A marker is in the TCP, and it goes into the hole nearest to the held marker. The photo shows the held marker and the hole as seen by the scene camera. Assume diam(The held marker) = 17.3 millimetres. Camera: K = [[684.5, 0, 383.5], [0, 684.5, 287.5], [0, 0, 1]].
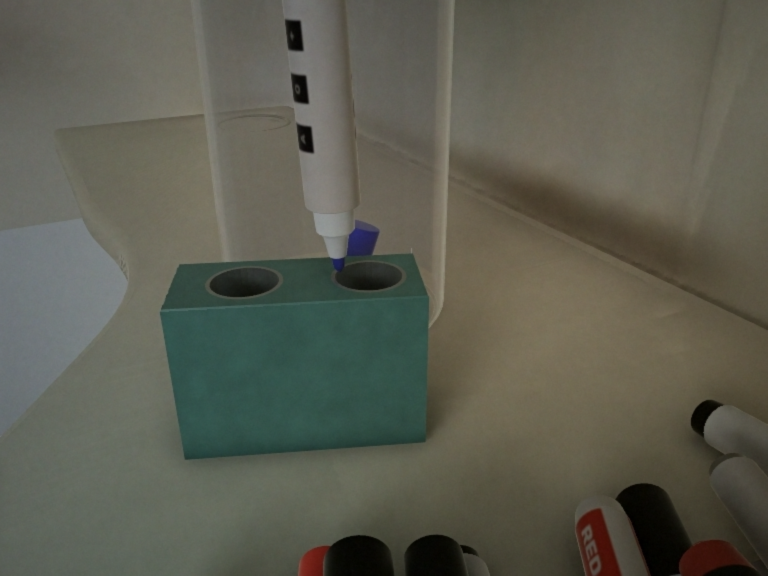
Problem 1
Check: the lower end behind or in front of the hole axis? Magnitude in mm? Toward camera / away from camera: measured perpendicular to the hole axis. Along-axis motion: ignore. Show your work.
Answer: Lower end at (339, 271), hole at (368, 275)
Gap along the axis ≈ 0.4 mm
Pushed straight in, it lands at (339, 272)
Its miss has a component of 3.9 px away from the viewer
Scale that way ≈ 1.3 px/mm
Offset = 3.9 / 1.3 = 3.0 mm
Answer: Behind, 3.0 mm
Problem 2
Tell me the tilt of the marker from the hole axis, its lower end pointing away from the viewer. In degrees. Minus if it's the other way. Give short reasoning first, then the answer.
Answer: Lower end at (339, 271)
50 mm back along its center line: (325, 117)
If it were straight, that would be at (333, 116)
The difference has a component of 1.1 px toward the viewer
At about 0.74 px/mm, that's 1.1 / 0.74 = 1.5 mm
Its back end leans asin(1.5 / 50) = 2° that way, so its lower end points away from the viewer
Answer: 2
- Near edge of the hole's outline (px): (369, 290)
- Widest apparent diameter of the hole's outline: 67 px
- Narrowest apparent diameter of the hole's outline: 28 px
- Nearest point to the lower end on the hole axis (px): (368, 274)
